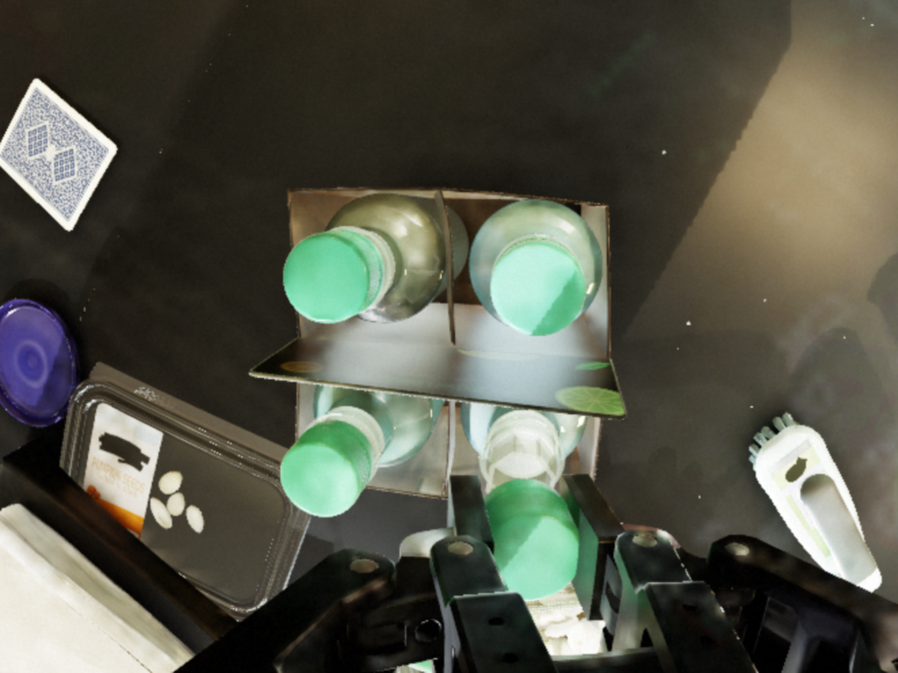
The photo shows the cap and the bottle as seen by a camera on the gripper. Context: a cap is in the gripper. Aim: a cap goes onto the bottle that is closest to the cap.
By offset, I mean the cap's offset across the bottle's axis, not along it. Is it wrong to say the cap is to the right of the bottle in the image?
No

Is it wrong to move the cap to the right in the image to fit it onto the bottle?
Yes

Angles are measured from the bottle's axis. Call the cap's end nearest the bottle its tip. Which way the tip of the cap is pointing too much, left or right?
It points too much to the left.

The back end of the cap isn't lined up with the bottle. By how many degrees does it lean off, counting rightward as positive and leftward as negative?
+9°

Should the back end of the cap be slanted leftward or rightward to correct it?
It should be slanted leftward.

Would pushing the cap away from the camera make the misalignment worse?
Yes
